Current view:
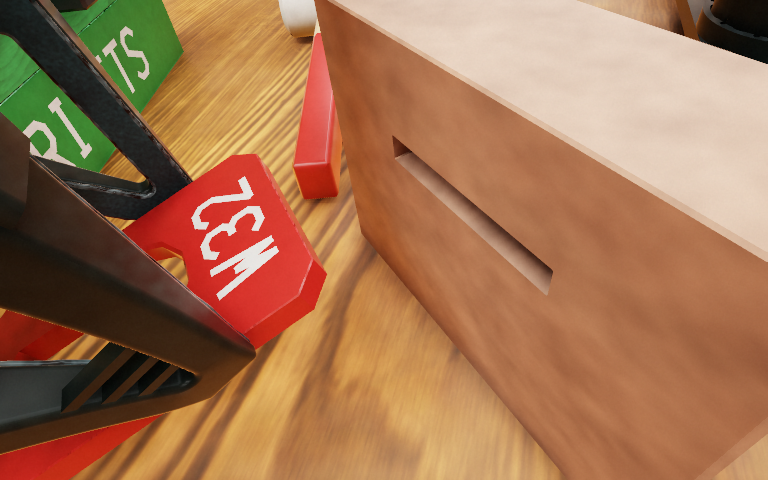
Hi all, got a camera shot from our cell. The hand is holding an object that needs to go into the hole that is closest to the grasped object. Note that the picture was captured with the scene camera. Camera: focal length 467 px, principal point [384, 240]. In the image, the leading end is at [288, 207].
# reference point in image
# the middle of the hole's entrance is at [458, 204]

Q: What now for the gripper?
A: Tilt the object's tail end 8.9° toward the top of the picture and 14.8° nearer to the camera, pivoting on its leading end. Move the object 0.0166 m toward the bottom of the picture and 0.0189 m nearer to the camera. Then slide it straight in.
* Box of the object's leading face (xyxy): [254, 149, 330, 279]
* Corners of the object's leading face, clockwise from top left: [254, 149], [268, 167], [330, 279], [315, 263]
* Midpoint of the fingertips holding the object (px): [199, 276]
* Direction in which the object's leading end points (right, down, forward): [0.82, -0.57, 0.02]
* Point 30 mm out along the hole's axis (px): [343, 263]
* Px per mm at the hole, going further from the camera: 2.0
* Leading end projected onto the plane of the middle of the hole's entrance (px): [400, 156]
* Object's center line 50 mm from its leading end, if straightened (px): [74, 304]
